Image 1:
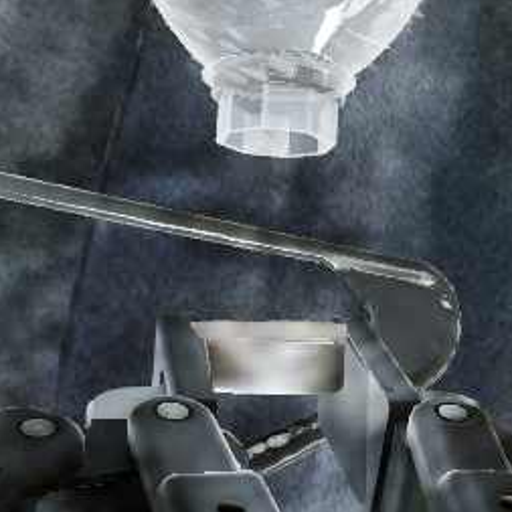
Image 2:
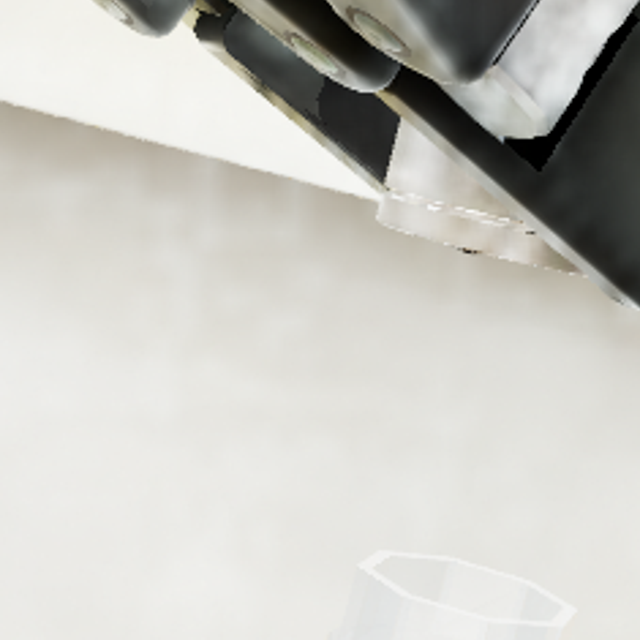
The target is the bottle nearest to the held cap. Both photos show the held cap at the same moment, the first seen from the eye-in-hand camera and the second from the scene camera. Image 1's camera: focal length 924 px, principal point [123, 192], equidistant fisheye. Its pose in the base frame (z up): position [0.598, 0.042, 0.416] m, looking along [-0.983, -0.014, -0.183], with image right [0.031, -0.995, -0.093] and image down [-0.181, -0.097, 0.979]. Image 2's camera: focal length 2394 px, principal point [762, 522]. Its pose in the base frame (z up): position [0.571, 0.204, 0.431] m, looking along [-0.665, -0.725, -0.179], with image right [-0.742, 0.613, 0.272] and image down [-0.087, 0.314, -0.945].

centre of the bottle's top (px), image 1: [275, 142]
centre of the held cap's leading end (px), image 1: [266, 324]
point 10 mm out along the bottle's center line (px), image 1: [272, 195]
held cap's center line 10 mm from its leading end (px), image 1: [265, 380]
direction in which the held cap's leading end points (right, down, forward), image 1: [0.03, -0.98, 0.19]
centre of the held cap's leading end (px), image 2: [520, 254]
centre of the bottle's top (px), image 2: [469, 588]
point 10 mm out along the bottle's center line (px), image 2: [494, 494]
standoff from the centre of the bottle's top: 34.3 mm
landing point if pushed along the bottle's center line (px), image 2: [433, 585]
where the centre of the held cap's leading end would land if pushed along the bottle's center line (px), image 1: [279, 137]

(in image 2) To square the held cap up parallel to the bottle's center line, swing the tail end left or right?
right

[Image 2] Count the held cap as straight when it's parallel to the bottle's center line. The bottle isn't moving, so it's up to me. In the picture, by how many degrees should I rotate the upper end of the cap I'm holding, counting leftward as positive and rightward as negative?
-2.3°

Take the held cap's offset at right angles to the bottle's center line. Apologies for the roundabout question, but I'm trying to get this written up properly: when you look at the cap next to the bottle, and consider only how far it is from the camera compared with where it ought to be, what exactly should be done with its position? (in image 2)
Move it farther from the camera

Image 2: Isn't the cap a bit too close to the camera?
Yes

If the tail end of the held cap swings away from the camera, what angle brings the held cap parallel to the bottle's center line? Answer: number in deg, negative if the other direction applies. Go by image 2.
-2.7

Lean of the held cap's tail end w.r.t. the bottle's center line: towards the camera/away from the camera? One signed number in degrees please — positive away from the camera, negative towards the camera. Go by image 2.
2.7
